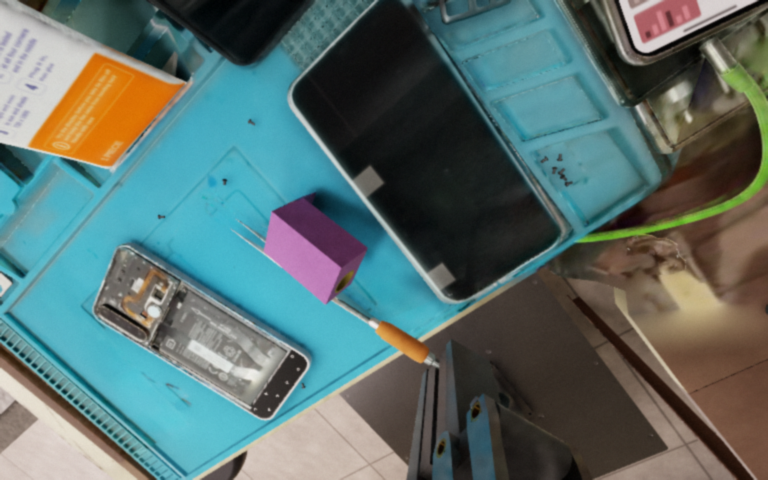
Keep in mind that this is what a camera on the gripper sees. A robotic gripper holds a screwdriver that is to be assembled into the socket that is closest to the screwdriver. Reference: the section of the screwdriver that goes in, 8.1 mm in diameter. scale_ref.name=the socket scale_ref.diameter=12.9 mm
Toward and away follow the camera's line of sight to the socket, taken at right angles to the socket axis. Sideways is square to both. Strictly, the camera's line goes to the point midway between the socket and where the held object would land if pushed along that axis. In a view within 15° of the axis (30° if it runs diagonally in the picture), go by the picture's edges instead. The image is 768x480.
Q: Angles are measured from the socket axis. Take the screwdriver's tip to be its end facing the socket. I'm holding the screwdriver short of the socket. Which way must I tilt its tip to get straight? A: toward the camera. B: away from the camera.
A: B
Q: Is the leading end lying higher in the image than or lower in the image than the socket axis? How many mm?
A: 9.5 mm lower
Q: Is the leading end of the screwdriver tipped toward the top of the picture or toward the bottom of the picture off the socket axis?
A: down
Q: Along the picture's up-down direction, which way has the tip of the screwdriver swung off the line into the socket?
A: Downward
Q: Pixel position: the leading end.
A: (337, 299)
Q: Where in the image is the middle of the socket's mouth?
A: (344, 281)
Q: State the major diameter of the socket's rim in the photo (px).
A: 25
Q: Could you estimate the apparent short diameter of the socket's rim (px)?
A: 6
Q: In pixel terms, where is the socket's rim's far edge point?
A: (346, 283)
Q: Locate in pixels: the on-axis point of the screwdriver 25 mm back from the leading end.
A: (378, 325)
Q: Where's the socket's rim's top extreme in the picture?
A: (352, 272)
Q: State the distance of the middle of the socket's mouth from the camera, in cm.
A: 17.4 cm
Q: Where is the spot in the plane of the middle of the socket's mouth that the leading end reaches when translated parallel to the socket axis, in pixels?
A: (332, 295)
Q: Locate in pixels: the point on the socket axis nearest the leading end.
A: (349, 285)
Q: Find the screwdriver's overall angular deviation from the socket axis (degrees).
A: 10.5
